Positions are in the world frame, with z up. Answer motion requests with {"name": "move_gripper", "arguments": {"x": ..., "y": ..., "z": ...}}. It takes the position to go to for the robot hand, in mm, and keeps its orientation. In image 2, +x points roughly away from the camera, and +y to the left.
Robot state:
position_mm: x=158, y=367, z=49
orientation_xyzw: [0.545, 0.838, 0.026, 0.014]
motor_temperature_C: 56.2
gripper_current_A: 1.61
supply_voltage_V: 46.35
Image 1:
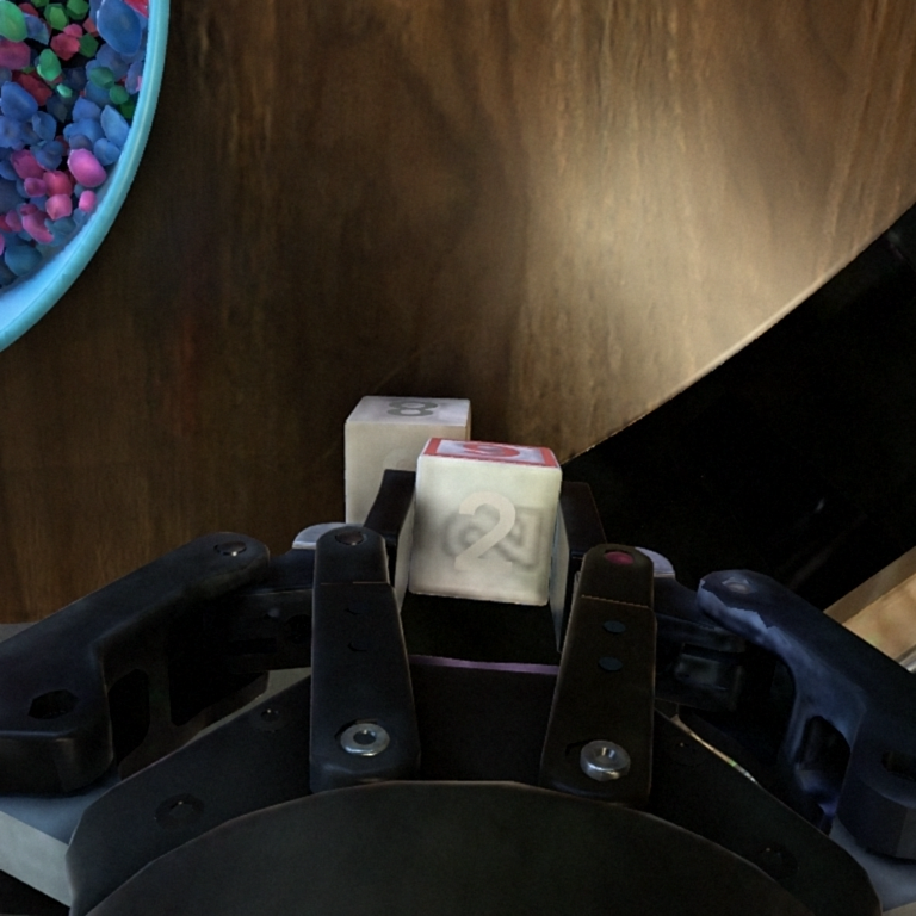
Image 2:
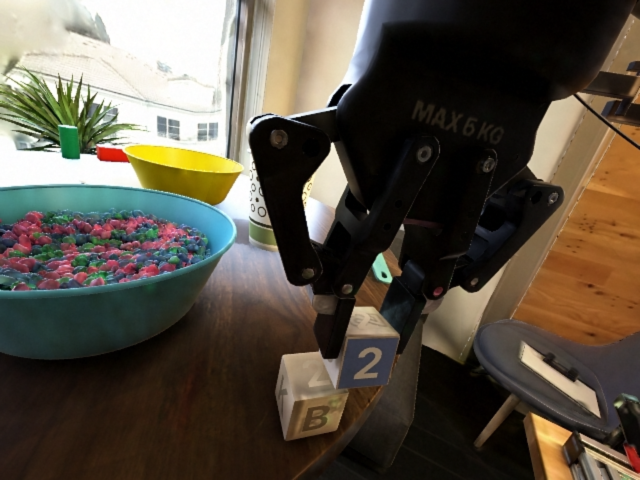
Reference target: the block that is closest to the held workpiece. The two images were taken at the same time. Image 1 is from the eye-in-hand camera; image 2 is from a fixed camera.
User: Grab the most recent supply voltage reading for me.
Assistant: 46.35 V
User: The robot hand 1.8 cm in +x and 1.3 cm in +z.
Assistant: {"name": "move_gripper", "arguments": {"x": 176, "y": 367, "z": 62}}
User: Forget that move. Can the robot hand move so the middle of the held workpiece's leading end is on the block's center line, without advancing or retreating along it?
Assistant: {"name": "move_gripper", "arguments": {"x": 152, "y": 386, "z": 49}}
